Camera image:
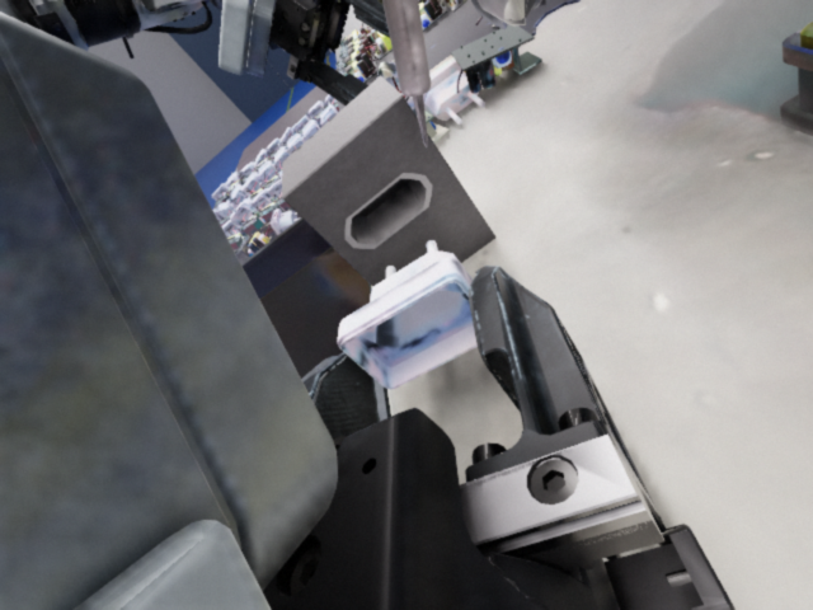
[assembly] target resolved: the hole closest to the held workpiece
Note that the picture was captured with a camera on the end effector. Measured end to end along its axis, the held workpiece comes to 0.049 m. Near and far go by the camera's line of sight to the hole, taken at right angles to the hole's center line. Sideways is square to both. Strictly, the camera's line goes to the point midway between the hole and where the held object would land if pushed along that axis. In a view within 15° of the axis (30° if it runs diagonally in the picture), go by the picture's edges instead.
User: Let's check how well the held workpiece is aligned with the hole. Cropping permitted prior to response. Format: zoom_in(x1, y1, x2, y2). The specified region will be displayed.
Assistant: zoom_in(300, 120, 540, 360)
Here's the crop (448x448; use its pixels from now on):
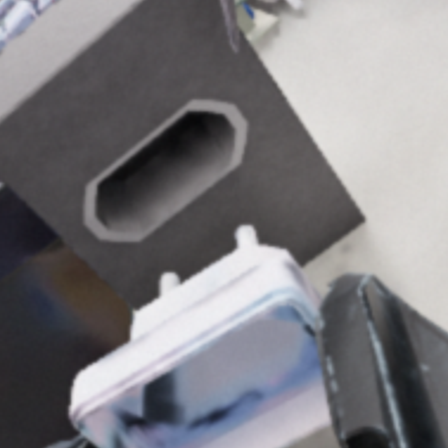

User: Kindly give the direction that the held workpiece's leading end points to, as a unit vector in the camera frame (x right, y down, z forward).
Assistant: [-0.05, -0.61, 0.79]

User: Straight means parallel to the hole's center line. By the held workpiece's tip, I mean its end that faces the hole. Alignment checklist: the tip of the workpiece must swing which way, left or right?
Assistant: left

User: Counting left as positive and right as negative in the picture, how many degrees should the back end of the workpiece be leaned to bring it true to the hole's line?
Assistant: -9.9°

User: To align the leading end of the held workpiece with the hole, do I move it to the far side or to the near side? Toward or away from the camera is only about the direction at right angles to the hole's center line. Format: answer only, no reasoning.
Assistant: near side

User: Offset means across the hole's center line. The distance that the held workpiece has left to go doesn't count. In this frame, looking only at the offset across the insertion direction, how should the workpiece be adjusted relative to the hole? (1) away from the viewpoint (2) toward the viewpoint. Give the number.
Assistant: 2

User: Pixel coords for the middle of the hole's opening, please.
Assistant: [164, 174]

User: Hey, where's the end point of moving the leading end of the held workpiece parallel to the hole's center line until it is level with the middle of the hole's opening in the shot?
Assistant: [183, 203]

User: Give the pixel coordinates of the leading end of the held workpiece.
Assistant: [206, 253]

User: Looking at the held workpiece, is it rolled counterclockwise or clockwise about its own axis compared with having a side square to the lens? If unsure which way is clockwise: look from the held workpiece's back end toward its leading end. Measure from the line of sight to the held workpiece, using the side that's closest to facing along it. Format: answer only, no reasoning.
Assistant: counterclockwise

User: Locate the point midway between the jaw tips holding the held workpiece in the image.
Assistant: [220, 358]
